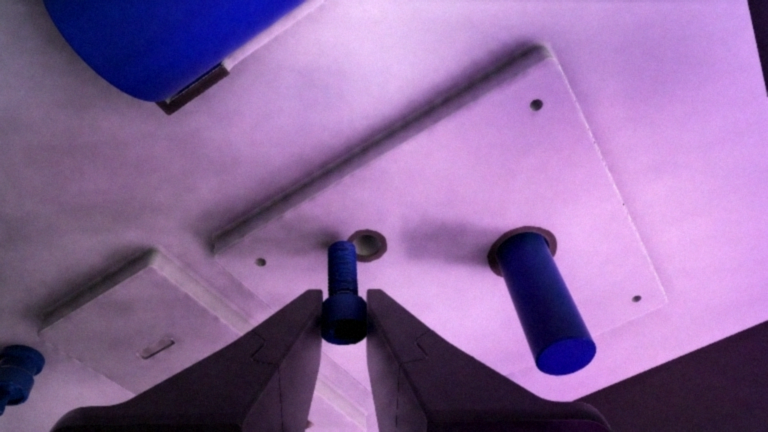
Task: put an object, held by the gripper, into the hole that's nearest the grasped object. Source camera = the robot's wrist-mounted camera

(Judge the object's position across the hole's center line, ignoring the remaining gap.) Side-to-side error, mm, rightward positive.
-7 mm
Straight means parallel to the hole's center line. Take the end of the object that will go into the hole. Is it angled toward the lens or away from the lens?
Toward the lens
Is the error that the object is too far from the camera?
No
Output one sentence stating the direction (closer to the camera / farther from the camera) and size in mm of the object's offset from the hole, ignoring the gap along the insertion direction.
The object is 3 mm closer to the camera.
